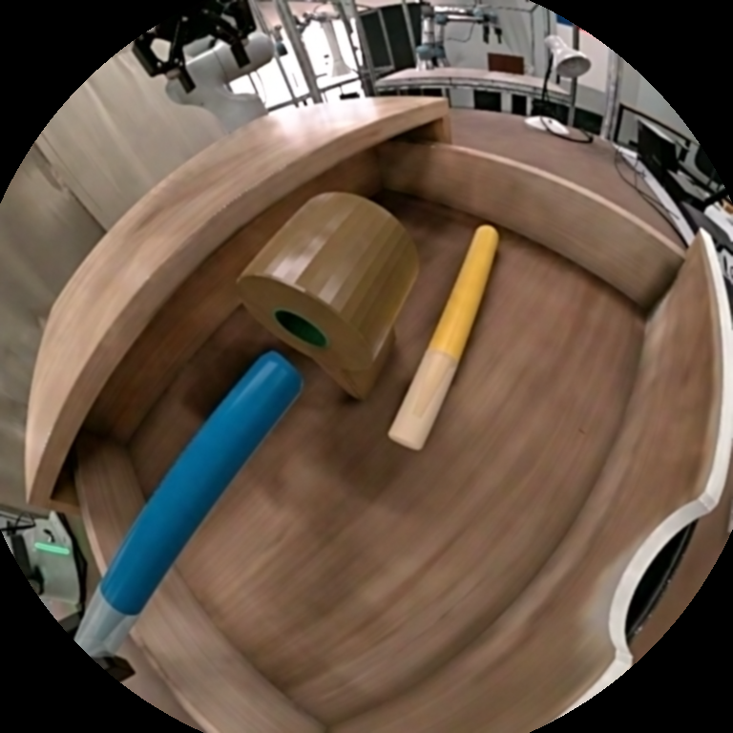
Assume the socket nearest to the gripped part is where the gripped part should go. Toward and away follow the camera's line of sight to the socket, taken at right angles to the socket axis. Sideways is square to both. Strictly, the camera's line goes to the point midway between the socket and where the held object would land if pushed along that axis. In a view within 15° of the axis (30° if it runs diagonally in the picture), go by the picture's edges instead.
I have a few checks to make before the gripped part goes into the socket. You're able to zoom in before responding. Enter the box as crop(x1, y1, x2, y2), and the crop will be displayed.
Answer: crop(40, 180, 370, 510)
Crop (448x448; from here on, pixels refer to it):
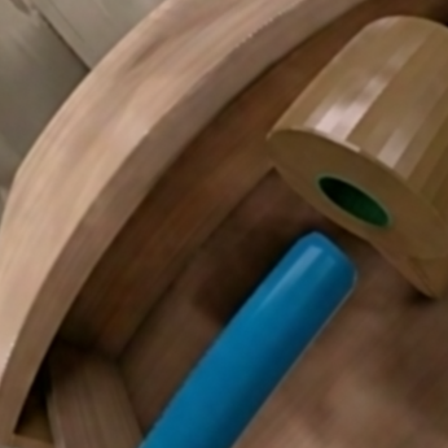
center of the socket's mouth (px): [352, 202]
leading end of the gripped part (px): [335, 252]
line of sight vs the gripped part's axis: 75°
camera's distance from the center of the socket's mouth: 8.1 cm
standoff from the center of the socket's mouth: 11.2 mm
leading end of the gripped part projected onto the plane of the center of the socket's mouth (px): [362, 207]
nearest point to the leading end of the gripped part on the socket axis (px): [325, 246]

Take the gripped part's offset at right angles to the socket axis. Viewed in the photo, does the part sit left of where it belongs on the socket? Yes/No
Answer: No

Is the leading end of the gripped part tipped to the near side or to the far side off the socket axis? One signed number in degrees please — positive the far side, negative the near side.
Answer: 5

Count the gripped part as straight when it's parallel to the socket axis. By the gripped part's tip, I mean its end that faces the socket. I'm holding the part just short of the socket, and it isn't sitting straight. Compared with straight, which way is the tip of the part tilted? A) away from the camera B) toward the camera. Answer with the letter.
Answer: A
